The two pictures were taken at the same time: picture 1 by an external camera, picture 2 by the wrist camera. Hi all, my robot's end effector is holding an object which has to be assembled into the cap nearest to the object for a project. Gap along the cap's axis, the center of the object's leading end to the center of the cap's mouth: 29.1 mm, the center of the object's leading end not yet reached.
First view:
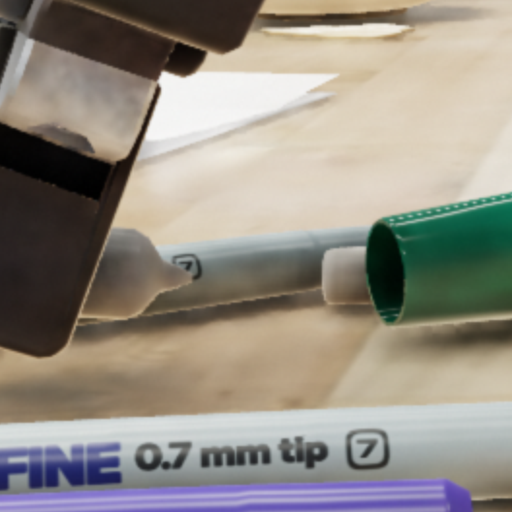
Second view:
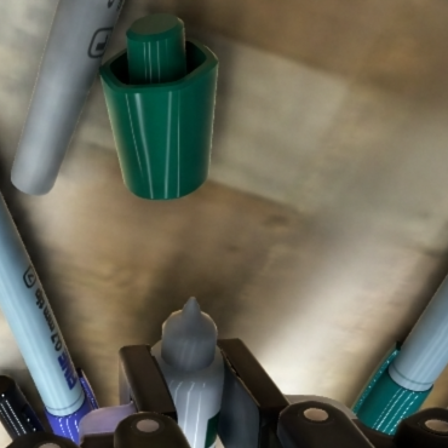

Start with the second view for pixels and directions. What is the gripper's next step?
Tilt the object's tail end 7.0° to the right and 10.9° further from the camera, pivoting on its leading end. Move the object 4 mm to the left and 2 mm further from the camera. Then push it straight in.
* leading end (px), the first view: (191, 278)
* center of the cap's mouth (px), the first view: (385, 272)
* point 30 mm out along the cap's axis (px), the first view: (177, 295)
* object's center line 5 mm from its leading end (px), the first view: (154, 274)
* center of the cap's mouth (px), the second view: (165, 176)
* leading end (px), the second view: (192, 297)
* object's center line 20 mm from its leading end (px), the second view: (184, 371)
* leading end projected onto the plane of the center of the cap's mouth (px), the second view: (189, 181)
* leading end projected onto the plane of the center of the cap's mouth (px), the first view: (395, 256)
